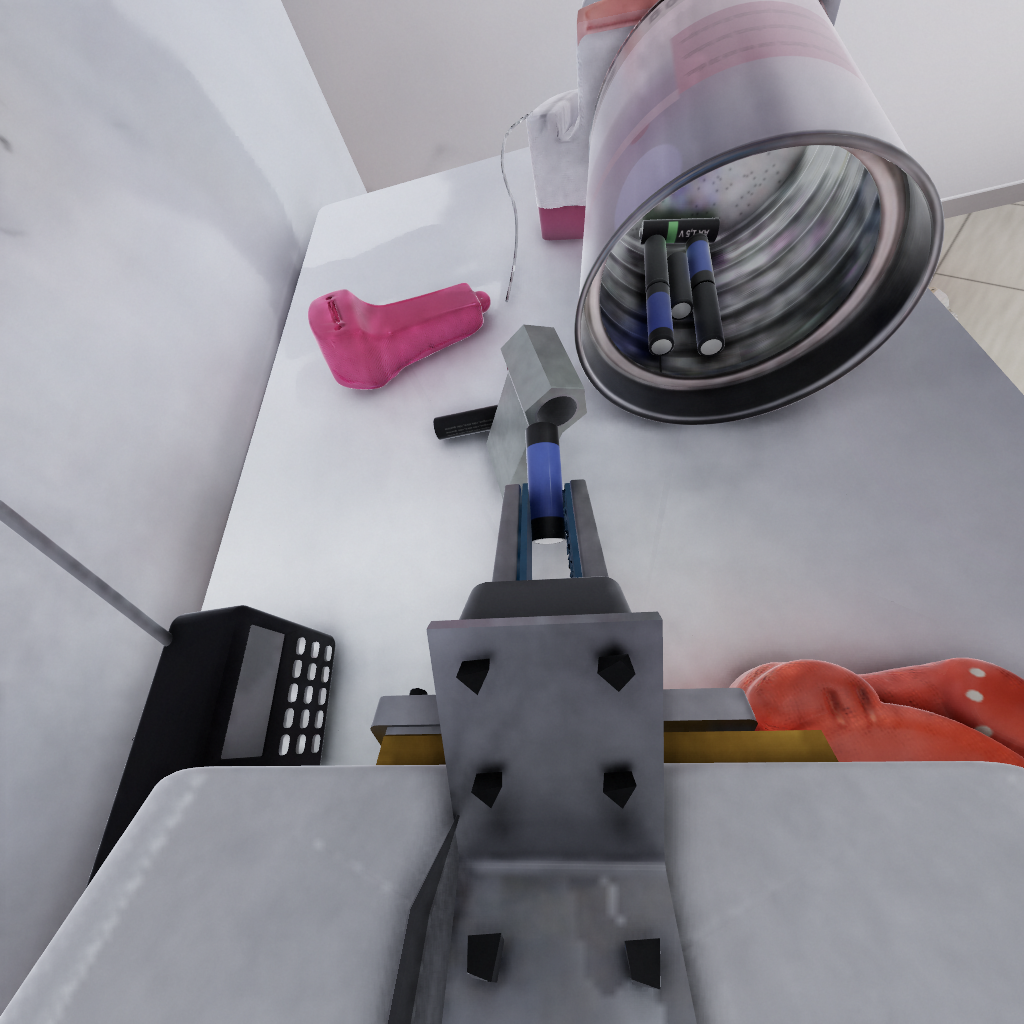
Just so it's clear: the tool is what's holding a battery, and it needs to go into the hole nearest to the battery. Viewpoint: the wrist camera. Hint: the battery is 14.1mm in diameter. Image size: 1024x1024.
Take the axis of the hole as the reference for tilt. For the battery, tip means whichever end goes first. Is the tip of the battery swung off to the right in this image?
Yes.

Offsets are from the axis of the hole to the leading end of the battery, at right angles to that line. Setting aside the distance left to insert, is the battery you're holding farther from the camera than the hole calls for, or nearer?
Farther

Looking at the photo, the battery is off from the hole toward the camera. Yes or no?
No

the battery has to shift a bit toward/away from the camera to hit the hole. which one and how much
toward, 2 mm

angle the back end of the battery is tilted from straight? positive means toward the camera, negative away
-11.2°

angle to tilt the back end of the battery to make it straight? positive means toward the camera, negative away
+11.2°

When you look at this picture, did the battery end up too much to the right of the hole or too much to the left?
left

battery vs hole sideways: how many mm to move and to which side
8 mm, right
